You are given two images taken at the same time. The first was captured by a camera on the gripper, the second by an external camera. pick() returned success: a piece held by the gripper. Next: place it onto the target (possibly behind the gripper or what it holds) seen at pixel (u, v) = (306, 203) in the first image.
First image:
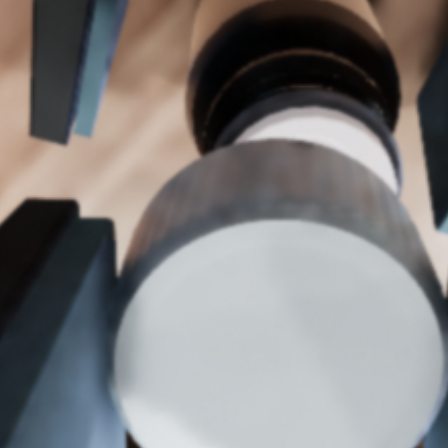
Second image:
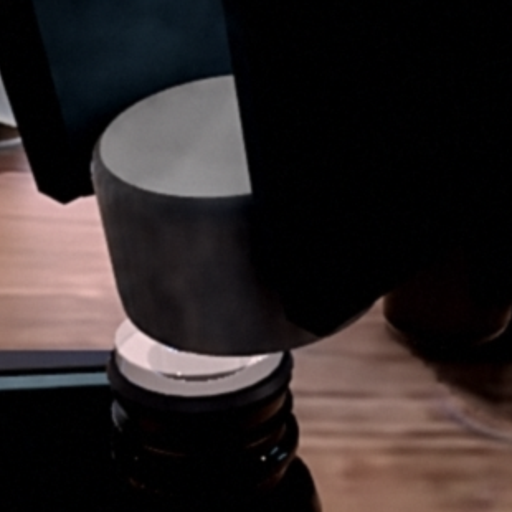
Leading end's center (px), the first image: (274, 284)
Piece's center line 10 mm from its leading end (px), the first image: (276, 336)
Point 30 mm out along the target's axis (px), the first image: (340, 426)
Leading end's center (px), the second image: (256, 276)
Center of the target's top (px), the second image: (198, 333)
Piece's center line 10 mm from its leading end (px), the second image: (242, 188)
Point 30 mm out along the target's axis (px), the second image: (178, 34)
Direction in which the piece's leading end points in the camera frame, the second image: [0.05, 0.76, 0.64]
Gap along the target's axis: 6 mm
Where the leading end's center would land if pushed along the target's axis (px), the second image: (257, 325)
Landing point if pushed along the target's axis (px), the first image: (272, 251)

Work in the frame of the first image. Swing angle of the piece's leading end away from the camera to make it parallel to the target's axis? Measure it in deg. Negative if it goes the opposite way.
-9

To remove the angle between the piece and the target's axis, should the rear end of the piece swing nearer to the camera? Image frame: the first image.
No

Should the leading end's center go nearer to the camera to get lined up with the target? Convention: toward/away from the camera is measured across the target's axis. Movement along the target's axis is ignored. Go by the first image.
Yes

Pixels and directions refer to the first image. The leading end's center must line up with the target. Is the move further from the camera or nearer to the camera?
Nearer

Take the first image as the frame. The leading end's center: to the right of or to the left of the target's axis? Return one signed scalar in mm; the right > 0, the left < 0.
-4

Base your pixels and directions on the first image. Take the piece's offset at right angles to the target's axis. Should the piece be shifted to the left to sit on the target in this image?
No
